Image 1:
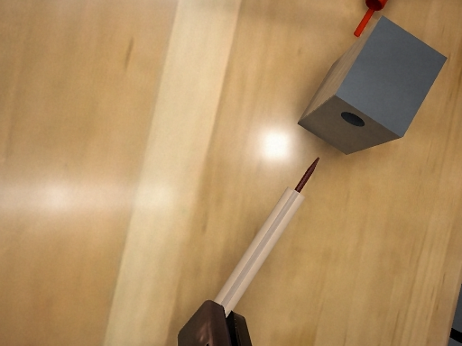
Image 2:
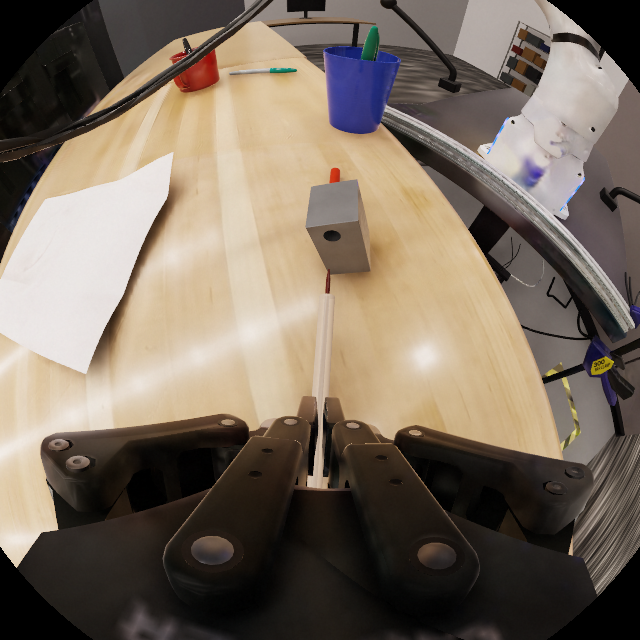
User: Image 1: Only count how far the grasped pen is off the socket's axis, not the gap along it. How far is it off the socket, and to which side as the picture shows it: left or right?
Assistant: 3.8 mm to the left
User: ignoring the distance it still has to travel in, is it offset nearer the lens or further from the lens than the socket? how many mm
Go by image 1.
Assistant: further from the lens, 5.4 mm
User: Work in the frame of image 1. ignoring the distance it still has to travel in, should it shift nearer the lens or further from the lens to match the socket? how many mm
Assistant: nearer the lens, 5.4 mm
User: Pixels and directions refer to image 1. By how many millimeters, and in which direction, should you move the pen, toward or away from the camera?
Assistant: 5.4 mm toward the camera
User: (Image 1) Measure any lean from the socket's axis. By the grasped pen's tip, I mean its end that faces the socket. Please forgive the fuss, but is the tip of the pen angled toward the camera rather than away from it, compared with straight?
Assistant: Yes
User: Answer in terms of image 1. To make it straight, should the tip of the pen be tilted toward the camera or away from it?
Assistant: The tip should be tilted 4° away from the camera.
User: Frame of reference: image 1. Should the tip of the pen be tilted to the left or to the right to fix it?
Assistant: The tip should be tilted to the left.
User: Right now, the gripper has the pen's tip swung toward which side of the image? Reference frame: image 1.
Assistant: Right
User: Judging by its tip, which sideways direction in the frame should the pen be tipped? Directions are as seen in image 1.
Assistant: Left
